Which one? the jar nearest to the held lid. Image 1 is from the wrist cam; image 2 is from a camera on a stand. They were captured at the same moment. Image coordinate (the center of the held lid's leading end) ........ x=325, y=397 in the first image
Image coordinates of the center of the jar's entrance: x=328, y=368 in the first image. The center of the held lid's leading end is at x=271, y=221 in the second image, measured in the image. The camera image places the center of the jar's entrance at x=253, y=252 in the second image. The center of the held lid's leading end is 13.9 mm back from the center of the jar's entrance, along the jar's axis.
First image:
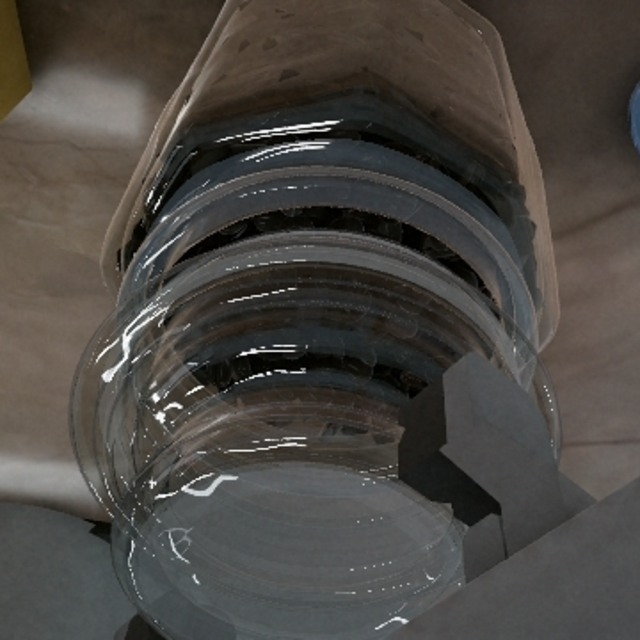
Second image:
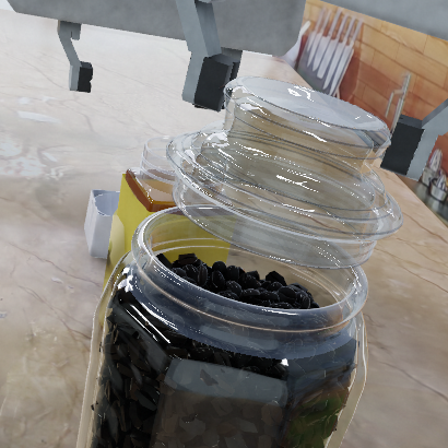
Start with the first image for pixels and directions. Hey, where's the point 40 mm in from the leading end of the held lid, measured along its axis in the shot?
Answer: x=307, y=548

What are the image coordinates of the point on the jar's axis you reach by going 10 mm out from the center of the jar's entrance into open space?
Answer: x=325, y=398

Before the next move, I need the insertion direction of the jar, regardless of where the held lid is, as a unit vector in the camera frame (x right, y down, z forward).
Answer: [-0.01, -0.62, 0.78]

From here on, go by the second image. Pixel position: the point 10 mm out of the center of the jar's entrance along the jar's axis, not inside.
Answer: x=258, y=230

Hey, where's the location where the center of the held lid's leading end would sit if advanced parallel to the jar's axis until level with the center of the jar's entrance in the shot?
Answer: x=262, y=253

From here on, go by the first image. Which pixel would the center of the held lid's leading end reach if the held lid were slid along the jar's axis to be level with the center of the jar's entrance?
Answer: x=330, y=353

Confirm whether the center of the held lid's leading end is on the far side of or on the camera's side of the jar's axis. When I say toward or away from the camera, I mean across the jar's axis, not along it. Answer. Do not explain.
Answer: camera's side

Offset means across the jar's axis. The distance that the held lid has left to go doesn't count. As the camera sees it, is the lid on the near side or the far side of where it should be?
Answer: the near side

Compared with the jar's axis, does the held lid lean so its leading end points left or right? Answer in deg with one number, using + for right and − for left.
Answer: 1

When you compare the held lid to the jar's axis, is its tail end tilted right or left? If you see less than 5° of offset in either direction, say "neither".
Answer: neither

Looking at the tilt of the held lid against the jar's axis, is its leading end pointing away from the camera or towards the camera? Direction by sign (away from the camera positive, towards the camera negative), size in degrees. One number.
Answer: 5

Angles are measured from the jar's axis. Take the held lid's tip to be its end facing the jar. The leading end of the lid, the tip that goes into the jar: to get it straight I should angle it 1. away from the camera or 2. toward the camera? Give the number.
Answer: 2
